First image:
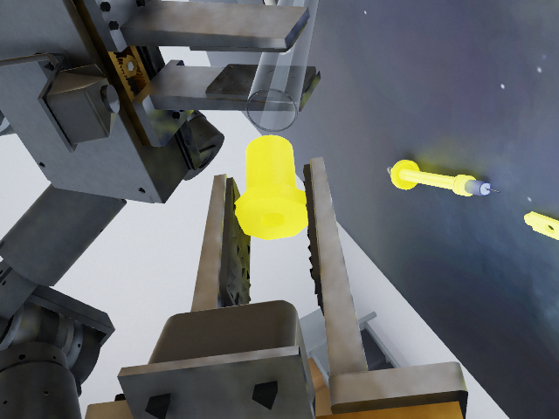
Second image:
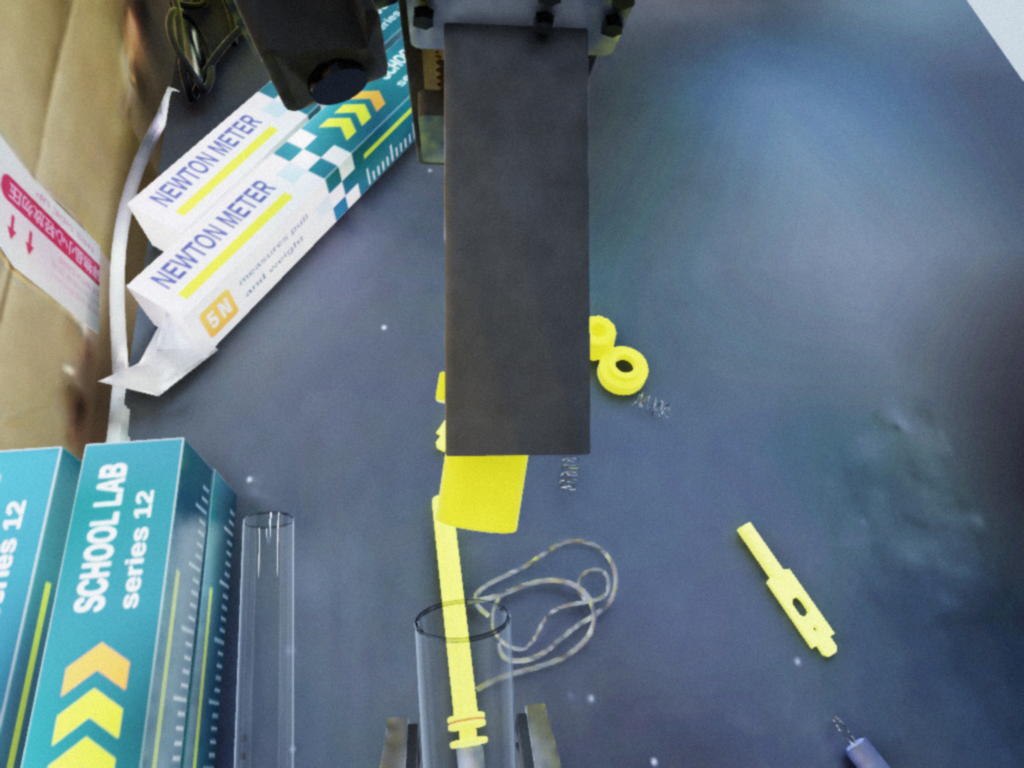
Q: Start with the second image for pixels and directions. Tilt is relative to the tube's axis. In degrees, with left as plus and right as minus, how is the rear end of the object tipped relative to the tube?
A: -12°
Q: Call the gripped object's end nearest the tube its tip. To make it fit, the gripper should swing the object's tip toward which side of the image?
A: Right
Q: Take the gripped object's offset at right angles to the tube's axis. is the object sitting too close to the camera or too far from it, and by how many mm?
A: too far from the camera, 1 mm
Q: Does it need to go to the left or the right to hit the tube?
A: left
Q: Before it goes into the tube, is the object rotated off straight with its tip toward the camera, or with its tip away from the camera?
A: It's rotated with its tip toward the camera.
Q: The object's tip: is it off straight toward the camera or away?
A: Toward, by 9°.
